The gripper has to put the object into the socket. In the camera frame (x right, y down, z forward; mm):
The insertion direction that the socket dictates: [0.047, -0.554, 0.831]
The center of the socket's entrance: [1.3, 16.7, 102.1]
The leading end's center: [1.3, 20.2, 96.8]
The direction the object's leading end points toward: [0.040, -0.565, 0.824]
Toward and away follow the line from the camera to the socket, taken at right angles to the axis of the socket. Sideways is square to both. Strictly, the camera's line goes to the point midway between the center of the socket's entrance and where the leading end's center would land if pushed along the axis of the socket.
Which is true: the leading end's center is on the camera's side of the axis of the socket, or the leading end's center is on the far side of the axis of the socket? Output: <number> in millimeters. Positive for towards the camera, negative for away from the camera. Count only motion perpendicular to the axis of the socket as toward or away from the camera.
0.0
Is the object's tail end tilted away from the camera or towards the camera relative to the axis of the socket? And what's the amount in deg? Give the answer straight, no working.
0.8° away
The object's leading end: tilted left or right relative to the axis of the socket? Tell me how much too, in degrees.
0.4° left
